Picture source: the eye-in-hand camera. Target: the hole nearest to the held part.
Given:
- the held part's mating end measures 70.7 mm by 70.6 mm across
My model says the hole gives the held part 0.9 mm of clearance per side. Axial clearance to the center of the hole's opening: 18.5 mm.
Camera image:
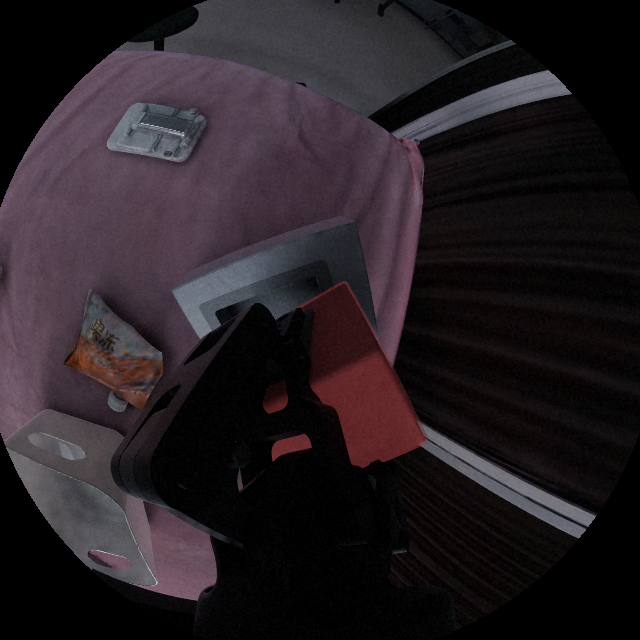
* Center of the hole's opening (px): (282, 337)
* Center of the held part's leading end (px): (323, 349)
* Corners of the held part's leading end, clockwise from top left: (247, 335), (345, 278), (390, 360), (306, 401)
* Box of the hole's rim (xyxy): [213, 275, 341, 383]
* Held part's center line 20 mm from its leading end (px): (325, 369)
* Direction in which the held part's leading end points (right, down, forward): [-0.06, -0.45, 0.89]
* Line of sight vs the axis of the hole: 34°
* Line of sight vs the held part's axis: 34°
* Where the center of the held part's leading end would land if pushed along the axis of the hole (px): (318, 334)
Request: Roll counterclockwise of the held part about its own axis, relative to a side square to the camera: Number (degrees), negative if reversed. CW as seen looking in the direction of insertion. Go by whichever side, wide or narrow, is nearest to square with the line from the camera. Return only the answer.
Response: +24
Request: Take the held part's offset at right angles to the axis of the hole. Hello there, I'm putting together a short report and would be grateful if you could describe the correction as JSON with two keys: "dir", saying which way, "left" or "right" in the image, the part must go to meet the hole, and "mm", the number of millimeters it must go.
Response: {"dir": "left", "mm": 26.3}
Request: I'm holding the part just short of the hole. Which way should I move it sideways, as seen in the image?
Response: Left.
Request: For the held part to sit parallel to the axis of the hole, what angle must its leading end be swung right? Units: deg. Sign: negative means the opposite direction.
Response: -5
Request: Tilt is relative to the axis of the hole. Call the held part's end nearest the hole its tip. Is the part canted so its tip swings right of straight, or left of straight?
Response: Right
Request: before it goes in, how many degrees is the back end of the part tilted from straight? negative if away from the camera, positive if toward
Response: +4°
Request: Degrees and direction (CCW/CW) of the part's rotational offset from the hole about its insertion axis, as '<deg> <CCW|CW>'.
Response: 14 CCW
